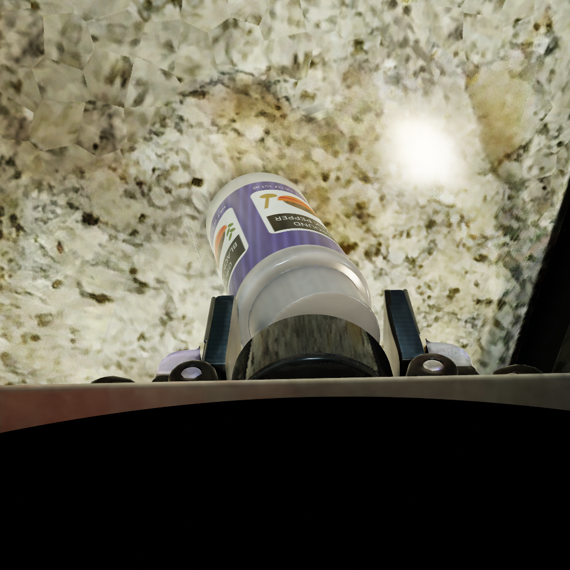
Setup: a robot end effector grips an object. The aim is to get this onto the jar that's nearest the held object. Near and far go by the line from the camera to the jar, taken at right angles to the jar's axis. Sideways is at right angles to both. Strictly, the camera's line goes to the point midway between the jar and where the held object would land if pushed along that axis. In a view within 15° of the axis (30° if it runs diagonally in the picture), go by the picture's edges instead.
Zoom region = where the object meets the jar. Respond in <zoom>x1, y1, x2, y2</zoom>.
<zoom>120, 220, 470, 570</zoom>
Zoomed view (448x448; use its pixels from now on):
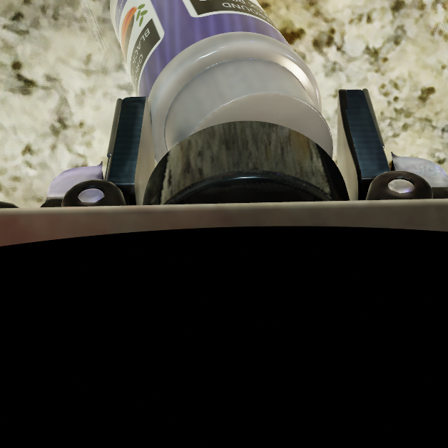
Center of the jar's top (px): (257, 163)
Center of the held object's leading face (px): (245, 211)
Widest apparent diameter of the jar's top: 161 px
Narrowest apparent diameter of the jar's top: 128 px
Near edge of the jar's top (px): (228, 101)
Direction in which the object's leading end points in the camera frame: [0.00, -0.41, 0.91]
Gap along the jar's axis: 19 mm
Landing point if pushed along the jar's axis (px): (224, 163)
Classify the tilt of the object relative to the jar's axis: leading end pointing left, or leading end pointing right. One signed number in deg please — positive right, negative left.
10.6
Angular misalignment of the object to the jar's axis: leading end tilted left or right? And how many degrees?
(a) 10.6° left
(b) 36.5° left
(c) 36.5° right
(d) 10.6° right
d
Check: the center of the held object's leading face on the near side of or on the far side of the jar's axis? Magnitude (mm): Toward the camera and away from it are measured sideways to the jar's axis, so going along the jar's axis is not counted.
4 mm to the near side
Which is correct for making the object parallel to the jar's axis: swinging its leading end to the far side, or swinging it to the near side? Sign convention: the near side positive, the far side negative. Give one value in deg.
8.2
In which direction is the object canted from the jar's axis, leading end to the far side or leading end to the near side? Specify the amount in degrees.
8.2° to the far side
